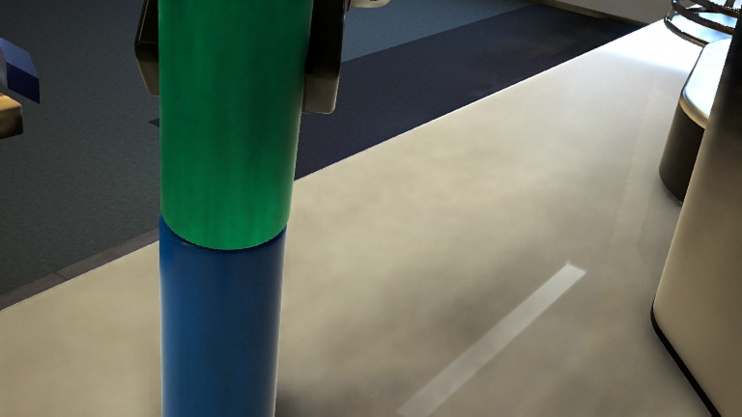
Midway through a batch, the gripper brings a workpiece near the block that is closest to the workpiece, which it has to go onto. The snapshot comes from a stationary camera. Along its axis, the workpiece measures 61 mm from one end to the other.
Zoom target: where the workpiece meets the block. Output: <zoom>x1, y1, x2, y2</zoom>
<zoom>100, 0, 470, 370</zoom>
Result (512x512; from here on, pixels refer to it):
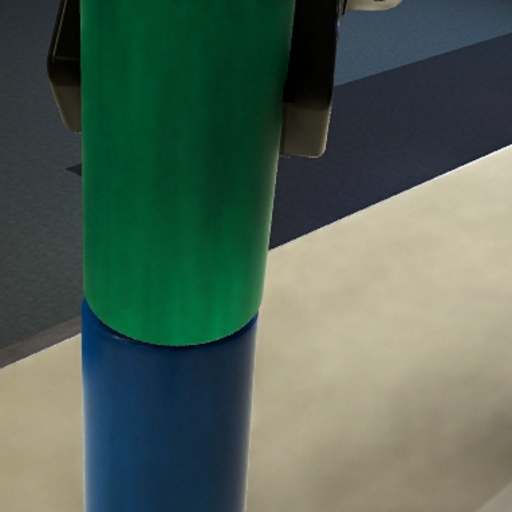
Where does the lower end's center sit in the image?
(174, 289)
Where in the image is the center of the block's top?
(171, 302)
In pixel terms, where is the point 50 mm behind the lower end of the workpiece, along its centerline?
(188, 15)
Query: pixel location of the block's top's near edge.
(170, 348)
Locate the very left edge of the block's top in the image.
(80, 300)
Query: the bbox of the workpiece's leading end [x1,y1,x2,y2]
[83, 236, 262, 347]
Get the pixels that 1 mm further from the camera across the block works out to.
2.8
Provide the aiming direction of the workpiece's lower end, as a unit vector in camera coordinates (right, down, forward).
[-0.14, 0.78, 0.61]
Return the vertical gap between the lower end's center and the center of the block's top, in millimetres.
3 mm
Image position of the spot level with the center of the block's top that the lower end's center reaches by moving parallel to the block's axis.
(174, 303)
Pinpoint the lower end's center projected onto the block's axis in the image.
(171, 287)
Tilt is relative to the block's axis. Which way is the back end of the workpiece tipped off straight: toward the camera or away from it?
The back end is tipped toward the camera.
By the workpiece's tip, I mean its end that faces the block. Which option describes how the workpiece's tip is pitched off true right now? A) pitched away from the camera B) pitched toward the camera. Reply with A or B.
A
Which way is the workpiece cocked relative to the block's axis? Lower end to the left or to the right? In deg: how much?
Left, 1 degree
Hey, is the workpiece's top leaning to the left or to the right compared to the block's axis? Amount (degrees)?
Right, 1 degree
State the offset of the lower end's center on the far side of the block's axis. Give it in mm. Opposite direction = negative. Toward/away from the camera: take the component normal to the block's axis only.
0
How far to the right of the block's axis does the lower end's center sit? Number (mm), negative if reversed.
0
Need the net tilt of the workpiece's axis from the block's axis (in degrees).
11 degrees
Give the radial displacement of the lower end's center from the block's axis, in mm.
1 mm
